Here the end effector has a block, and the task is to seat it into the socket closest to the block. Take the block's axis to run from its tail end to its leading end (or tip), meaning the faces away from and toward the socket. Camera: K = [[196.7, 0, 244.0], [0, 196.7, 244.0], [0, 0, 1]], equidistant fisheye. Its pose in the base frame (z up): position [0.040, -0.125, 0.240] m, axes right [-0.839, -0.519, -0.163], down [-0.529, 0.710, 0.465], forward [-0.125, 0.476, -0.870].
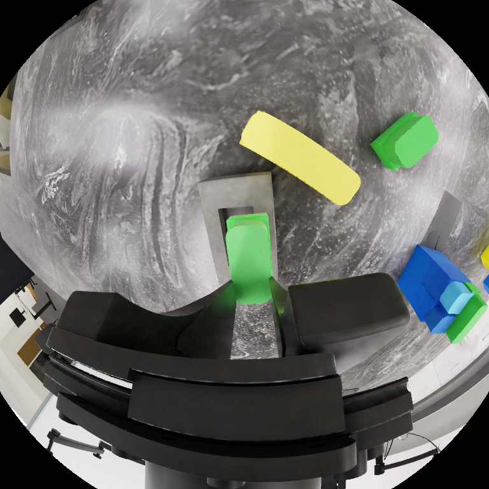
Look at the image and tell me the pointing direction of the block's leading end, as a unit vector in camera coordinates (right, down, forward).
[0.07, -0.28, 0.96]
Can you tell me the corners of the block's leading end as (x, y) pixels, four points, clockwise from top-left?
(229, 216), (267, 212), (272, 281), (238, 283)
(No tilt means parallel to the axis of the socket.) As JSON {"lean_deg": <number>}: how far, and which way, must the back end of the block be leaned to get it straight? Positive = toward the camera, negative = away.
{"lean_deg": -12}
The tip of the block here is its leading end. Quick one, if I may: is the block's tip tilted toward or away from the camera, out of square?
Away
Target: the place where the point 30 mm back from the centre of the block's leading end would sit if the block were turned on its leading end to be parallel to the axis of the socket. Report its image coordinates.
(246, 270)
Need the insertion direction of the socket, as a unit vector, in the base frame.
[0.00, 0.00, -1.00]
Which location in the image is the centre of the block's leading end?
(252, 250)
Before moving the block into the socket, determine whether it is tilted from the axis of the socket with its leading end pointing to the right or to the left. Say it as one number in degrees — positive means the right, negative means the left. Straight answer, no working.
-1
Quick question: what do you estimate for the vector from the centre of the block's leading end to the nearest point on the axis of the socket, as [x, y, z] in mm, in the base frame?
[11.9, 9.8, 0.0]
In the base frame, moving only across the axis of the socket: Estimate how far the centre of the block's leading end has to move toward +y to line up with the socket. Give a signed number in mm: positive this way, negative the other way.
+10
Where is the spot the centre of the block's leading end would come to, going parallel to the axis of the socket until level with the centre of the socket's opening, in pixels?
(255, 238)
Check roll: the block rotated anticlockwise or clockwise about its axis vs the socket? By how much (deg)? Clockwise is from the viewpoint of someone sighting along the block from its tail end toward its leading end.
0°
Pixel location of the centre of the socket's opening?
(239, 239)
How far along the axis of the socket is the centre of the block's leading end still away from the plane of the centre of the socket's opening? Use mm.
24 mm
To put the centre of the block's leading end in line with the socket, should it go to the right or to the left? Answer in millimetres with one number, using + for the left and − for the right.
+14
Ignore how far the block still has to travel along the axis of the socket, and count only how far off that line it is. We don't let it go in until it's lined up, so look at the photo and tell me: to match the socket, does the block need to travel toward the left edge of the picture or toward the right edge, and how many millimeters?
Toward the left edge, 14 mm
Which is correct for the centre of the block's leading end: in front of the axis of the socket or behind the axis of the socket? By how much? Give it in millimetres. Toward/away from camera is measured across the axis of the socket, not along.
In front, 6 mm
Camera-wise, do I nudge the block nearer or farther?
farther
